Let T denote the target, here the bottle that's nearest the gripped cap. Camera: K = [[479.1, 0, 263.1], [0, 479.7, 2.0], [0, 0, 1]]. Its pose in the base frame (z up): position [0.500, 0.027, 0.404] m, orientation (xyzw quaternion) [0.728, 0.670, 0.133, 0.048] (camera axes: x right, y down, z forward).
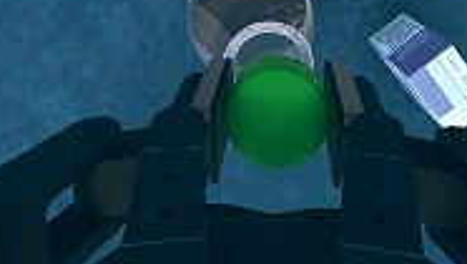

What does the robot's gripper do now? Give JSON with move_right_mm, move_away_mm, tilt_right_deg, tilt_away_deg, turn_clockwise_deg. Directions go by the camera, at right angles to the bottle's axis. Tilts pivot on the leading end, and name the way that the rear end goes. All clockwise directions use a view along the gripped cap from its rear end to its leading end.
{"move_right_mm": 1.2, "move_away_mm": -2.7, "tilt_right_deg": 6, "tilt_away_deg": 14, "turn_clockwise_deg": 0}

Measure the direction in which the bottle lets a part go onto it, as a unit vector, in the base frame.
[0.00, 0.00, -1.00]

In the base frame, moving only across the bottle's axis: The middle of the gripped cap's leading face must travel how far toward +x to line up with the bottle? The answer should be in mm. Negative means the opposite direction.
-2.9

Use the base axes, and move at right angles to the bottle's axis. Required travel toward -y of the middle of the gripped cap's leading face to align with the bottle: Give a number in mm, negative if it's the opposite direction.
-0.5

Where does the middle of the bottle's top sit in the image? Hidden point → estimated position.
[275, 85]

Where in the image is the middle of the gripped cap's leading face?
[277, 103]

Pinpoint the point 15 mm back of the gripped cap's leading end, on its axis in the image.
[276, 117]

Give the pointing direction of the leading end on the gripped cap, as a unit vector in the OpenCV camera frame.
[0.04, -0.06, 1.00]

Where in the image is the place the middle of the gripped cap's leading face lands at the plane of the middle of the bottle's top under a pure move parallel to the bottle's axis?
[274, 93]

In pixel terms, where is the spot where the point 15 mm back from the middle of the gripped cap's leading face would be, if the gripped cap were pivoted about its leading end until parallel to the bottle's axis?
[285, 126]
